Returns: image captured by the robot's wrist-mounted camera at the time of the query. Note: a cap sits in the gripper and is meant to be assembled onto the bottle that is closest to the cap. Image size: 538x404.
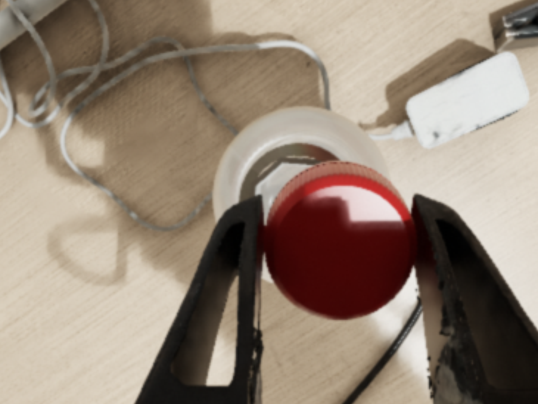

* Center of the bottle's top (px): (296, 207)
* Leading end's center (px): (336, 231)
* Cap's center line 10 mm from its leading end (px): (339, 243)
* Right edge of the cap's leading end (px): (407, 231)
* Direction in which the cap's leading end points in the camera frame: [0.05, -0.35, 0.94]
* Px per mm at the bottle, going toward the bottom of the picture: 4.0
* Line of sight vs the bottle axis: 3°
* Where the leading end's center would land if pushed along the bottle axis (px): (334, 225)
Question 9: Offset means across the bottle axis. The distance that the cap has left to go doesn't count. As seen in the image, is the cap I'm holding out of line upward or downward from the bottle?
downward
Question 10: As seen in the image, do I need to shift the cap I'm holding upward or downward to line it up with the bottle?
upward
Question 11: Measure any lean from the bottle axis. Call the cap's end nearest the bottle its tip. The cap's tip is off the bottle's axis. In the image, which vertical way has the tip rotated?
Up
